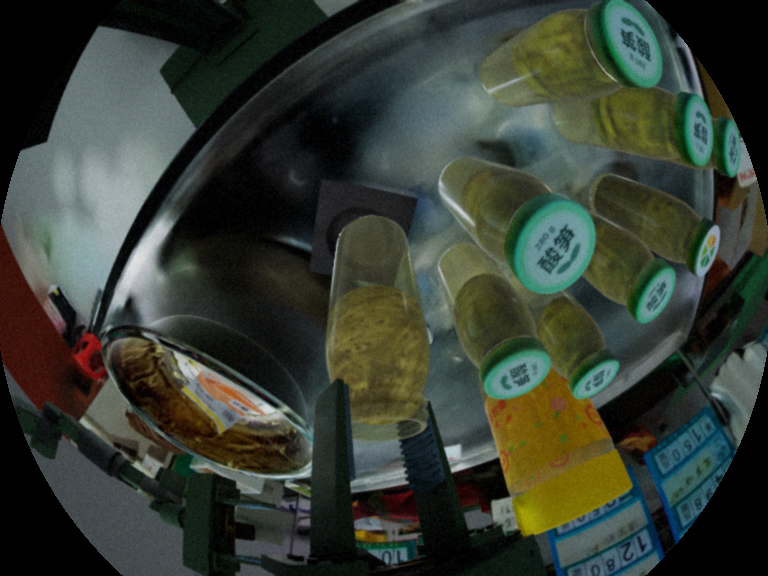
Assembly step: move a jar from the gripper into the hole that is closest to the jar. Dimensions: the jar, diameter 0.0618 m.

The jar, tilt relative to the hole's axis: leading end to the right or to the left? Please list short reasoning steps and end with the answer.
Leading end at (372, 243)
50 mm back along its center line: (374, 281)
If it were straight, that would be at (370, 268)
The difference has a component of 5.8 px to the right
At about 1.37 px/mm, that's 5.8 / 1.37 = 4.2 mm
Its back end leans asin(4.2 / 50) = 5° that way, so its leading end points to the left
Answer: Left
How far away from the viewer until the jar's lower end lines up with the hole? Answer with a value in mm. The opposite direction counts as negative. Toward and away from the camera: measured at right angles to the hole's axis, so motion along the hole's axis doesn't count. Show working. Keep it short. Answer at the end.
Leading end at (372, 243), hole at (359, 239)
Gap along the axis ≈ 12.6 mm
Pushed straight in, it lands at (372, 238)
Its miss has a component of 2.6 px toward the viewer
Scale that way ≈ 1.0 px/mm
Offset = 2.6 / 1.0 = 2.6 mm
Answer: 2.6
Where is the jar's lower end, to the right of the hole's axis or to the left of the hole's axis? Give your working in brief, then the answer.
Leading end at (372, 243), hole at (359, 239)
Gap along the axis ≈ 12.6 mm
Pushed straight in, it lands at (372, 238)
Its miss has a component of 13.1 px to the right
Scale that way ≈ 1.08 px/mm
Offset = 13.1 / 1.08 = 12.1 mm
Answer: Right
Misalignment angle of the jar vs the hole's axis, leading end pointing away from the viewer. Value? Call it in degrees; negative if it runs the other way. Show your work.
Leading end at (372, 243)
50 mm back along its center line: (374, 281)
If it were straight, that would be at (370, 268)
The difference has a component of 12.3 px away from the viewer
At about 1.21 px/mm, that's 12.3 / 1.21 = 10.2 mm
Its back end leans asin(10.2 / 50) = 12° that way, so its leading end points toward the viewer
Answer: -12
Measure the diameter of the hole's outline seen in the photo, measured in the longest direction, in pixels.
67
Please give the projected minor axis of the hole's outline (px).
62
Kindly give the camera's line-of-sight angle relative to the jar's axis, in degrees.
34
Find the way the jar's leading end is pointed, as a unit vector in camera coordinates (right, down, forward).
[-0.06, -0.68, 0.73]
